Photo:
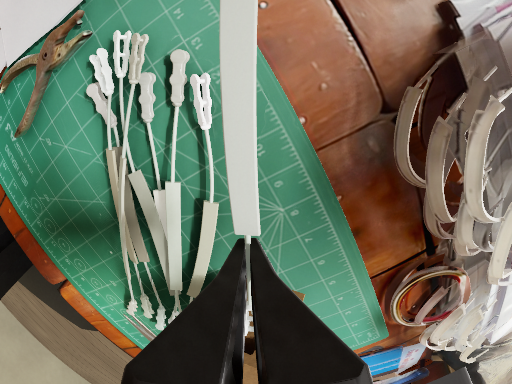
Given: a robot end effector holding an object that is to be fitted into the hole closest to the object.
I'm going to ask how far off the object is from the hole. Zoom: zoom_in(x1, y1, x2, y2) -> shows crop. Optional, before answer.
zoom_in(210, 280, 310, 380)
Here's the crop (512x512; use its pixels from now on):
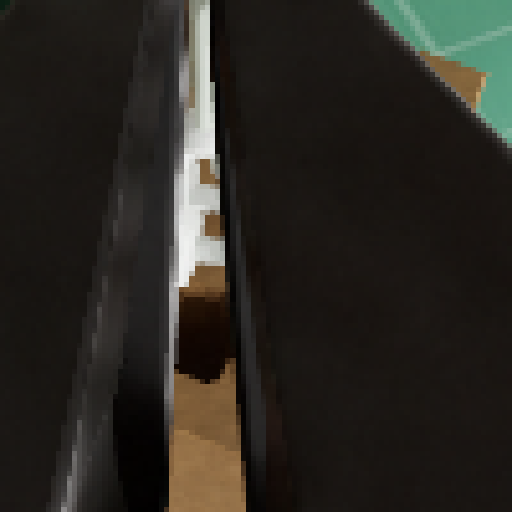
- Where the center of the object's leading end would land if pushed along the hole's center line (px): (213, 289)
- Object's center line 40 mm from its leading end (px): (195, 86)
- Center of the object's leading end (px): (219, 267)
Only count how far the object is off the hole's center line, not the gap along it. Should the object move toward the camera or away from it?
toward
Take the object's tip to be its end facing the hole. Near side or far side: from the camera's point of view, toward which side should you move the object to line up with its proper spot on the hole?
Near side
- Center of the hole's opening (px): (188, 325)
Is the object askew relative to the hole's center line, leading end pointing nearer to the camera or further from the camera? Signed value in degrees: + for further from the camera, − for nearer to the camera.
9.7
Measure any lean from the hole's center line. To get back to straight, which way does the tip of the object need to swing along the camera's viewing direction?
Toward the camera
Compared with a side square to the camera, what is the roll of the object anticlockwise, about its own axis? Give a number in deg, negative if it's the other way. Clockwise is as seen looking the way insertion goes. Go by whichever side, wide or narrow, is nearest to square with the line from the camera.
-18.0
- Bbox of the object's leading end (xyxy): [170, 233, 268, 303]
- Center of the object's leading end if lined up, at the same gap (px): (194, 304)
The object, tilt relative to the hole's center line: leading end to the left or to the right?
Right
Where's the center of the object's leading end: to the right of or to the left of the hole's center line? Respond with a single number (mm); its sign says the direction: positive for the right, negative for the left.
1.6
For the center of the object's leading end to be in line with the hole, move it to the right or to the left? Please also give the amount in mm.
Left, 1.6 mm
